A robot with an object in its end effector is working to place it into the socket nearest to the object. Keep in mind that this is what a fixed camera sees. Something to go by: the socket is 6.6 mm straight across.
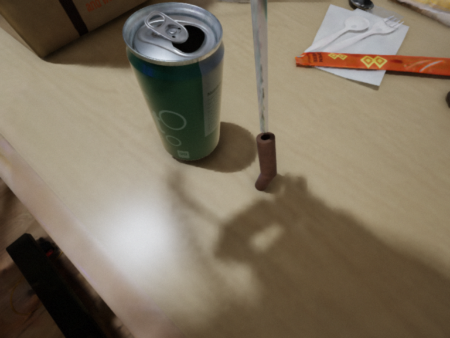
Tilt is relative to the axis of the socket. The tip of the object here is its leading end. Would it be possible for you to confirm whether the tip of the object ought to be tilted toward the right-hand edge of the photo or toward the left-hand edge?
It ought to be tilted toward the right-hand edge.

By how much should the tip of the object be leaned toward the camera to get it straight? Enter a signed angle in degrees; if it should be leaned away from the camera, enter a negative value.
19°

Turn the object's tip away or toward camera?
toward

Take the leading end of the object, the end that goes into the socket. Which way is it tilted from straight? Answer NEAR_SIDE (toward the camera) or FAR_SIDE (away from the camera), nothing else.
FAR_SIDE
